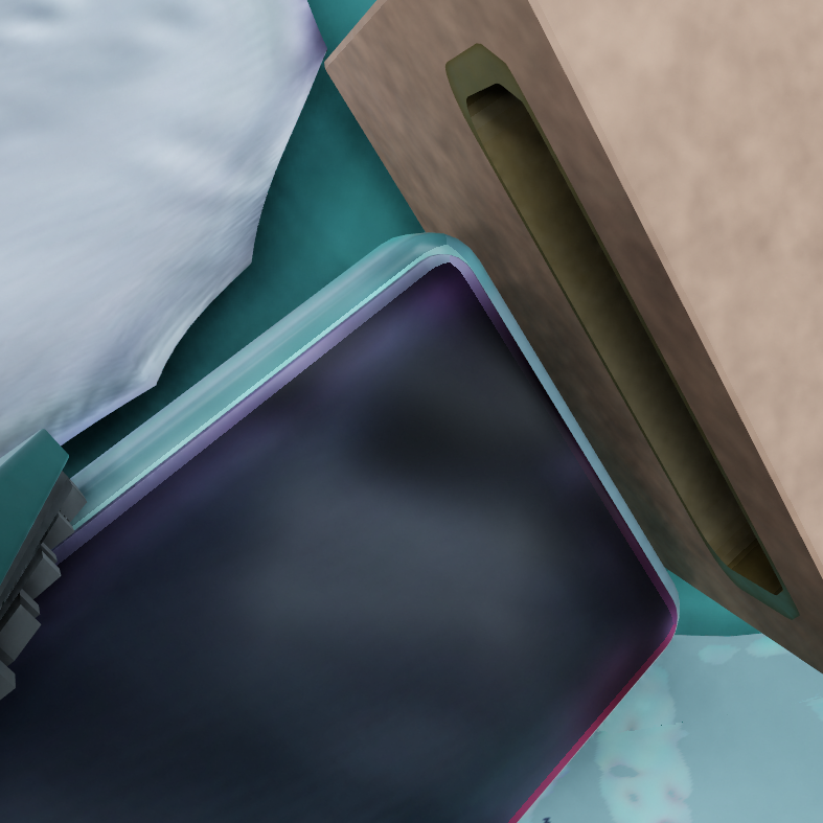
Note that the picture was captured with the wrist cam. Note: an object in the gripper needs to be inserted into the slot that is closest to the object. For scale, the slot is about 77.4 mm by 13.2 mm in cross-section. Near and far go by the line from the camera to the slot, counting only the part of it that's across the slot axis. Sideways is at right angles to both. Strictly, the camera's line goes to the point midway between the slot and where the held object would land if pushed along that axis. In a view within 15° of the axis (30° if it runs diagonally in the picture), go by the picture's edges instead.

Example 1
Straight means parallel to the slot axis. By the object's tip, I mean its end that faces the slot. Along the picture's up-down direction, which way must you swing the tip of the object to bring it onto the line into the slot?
Downward
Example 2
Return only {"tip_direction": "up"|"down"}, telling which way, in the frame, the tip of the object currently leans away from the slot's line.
{"tip_direction": "up"}
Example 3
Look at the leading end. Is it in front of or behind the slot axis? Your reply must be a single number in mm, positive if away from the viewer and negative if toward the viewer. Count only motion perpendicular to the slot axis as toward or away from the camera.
16.2
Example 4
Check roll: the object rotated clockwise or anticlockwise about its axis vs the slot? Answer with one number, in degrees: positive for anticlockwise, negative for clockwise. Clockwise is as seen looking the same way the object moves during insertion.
-1
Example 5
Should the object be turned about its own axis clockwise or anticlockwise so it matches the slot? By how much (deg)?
1° anticlockwise
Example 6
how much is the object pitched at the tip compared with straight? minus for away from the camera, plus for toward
-4°
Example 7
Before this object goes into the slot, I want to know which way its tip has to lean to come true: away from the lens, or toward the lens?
Toward the lens
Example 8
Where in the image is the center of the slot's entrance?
(633, 366)
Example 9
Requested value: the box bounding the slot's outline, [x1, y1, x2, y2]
[458, 76, 792, 606]
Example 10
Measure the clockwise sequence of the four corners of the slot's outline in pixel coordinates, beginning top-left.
(458, 101), (509, 76), (792, 606), (716, 560)
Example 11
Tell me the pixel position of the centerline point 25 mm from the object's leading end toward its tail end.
(444, 549)
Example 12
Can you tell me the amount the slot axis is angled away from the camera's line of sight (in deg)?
66
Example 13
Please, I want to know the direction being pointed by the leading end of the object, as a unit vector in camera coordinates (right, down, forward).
[0.75, -0.60, 0.29]
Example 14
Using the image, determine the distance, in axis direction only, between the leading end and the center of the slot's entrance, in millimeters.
6.9
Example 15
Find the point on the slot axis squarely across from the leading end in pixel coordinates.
(593, 399)
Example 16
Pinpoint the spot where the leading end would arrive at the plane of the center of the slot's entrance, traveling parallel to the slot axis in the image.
(604, 400)
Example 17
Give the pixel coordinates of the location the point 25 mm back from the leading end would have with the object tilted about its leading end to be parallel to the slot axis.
(435, 540)
